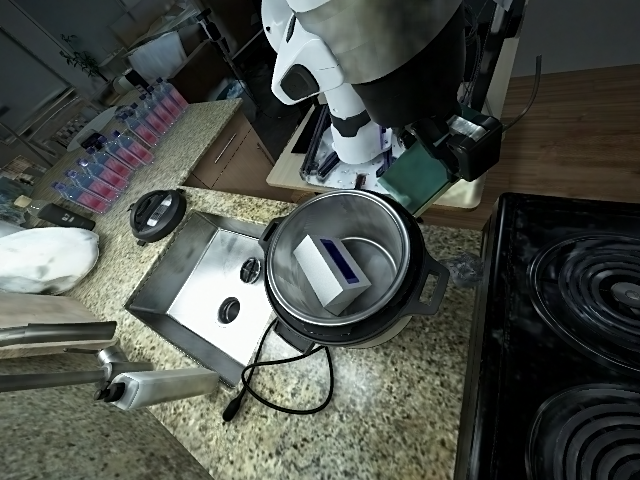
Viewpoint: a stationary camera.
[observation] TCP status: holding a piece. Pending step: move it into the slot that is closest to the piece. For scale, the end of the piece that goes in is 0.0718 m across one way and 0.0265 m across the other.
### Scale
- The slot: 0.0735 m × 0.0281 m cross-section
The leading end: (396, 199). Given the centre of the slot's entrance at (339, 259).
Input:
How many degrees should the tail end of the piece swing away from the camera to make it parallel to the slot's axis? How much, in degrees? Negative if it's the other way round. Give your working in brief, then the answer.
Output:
If it were straight, the piece would be seen about 85° from end-on
It's seen about 89° from end-on
Its tail end leans 89 - 85 = 4° farther from the camera, so its leading end points closer to the camera
Final answer: -4
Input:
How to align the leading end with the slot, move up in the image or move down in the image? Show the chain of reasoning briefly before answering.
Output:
Leading end at (396, 199), slot at (339, 259)
Gap along the axis ≈ 126.6 mm
Pushed straight in, it lands at (337, 257)
Its miss has a component of 2.9 px up in the image
Scale that way ≈ 0.62 px/mm
Offset = 2.9 / 0.62 = 4.7 mm
Final answer: Down
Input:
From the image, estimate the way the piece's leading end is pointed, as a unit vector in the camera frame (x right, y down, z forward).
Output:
[-0.63, 0.68, 0.37]
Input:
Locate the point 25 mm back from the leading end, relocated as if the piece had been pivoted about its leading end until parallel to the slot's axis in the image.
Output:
(410, 185)
